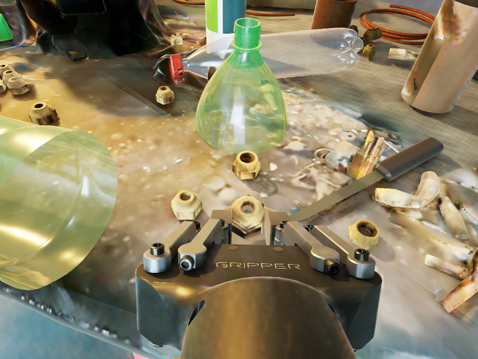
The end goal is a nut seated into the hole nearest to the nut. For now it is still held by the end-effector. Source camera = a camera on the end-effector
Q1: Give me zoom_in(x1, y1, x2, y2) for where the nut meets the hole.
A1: zoom_in(190, 180, 290, 280)
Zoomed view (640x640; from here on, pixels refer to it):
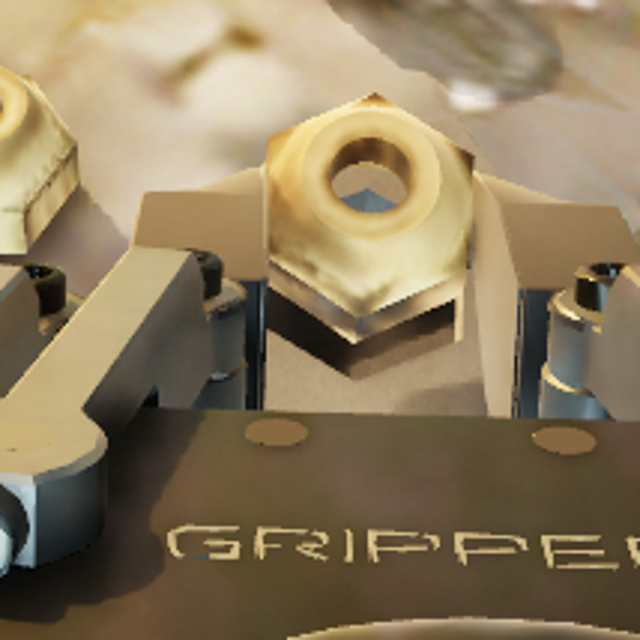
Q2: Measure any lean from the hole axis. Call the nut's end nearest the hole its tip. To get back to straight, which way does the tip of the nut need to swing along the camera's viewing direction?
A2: Toward the camera
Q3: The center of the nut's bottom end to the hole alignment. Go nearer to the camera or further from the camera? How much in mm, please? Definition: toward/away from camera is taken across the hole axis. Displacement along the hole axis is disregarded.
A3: 2.9 mm further
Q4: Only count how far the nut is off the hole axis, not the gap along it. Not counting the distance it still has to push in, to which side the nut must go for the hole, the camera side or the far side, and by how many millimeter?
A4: To the far side, 2.9 mm.
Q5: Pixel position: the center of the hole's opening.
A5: [361, 281]
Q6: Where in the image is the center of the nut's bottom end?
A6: [362, 233]
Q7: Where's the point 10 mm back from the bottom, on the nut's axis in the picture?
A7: [366, 202]
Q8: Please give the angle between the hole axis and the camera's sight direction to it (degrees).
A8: 35
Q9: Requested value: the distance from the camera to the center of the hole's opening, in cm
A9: 25.3 cm
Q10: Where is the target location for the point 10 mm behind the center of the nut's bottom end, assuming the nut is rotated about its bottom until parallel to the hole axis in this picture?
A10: [366, 181]
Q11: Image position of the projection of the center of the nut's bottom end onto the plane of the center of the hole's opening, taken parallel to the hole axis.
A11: [356, 300]
